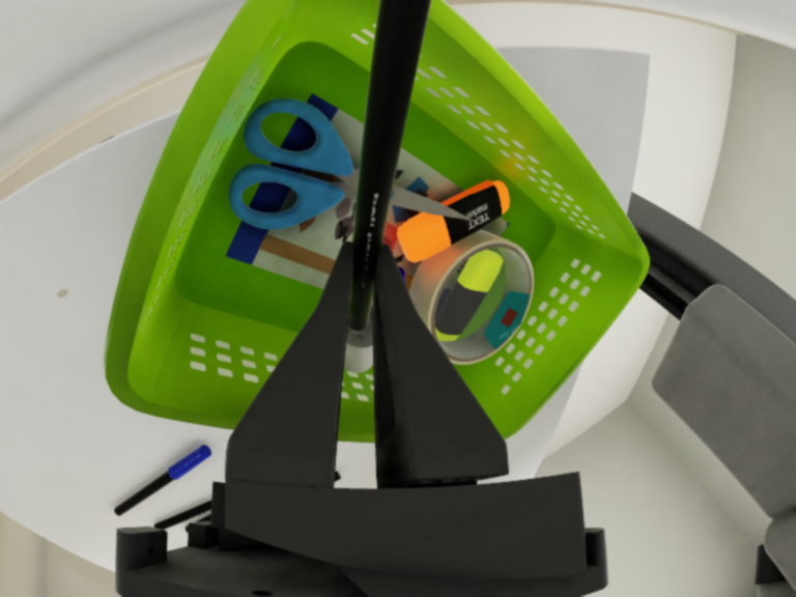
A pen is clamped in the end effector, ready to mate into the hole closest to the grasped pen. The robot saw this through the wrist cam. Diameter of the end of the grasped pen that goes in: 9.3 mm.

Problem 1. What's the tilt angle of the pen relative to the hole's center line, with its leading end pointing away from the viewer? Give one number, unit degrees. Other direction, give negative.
-5

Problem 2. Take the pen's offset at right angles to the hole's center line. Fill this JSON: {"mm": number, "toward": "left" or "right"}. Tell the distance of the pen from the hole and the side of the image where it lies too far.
{"mm": 2, "toward": "left"}

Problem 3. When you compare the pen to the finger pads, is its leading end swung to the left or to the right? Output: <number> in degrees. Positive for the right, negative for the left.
0

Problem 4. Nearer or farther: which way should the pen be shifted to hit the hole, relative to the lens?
Nearer
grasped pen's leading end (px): (357, 321)
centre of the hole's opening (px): (361, 325)
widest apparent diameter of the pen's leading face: 22 px
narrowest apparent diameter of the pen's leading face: 19 px
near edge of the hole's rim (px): (359, 337)
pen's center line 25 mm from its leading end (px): (361, 291)
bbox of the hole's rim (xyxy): [348, 313, 374, 337]
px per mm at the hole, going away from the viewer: 2.2
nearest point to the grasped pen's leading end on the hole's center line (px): (361, 324)
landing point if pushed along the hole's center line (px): (357, 322)
